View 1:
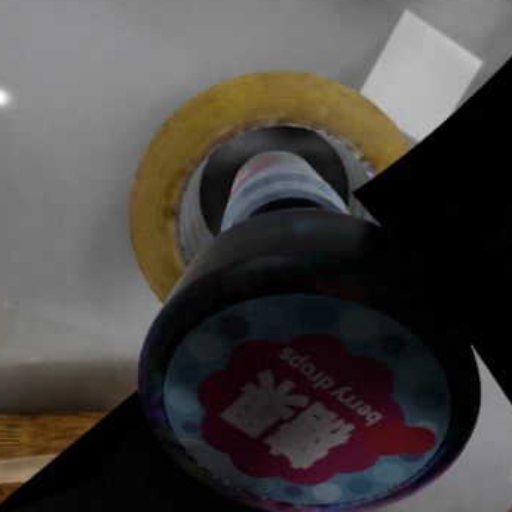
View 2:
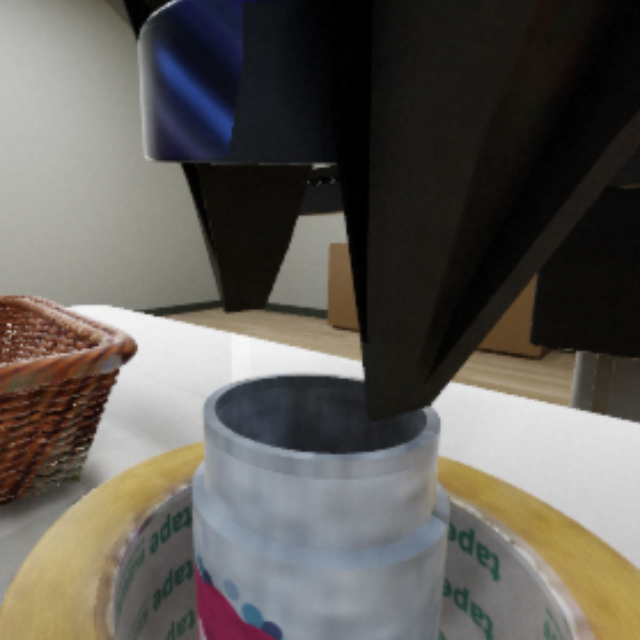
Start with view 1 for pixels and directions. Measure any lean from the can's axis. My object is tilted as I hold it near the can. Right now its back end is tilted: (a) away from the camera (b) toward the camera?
a

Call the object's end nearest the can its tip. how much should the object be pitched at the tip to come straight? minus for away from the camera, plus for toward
-2.2°

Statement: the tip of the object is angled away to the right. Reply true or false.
true

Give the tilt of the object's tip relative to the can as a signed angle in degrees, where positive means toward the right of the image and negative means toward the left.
+10.3°

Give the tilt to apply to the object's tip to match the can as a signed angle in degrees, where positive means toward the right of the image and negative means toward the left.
-10.3°

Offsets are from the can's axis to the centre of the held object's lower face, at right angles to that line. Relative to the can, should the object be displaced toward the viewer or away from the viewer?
Away from the viewer
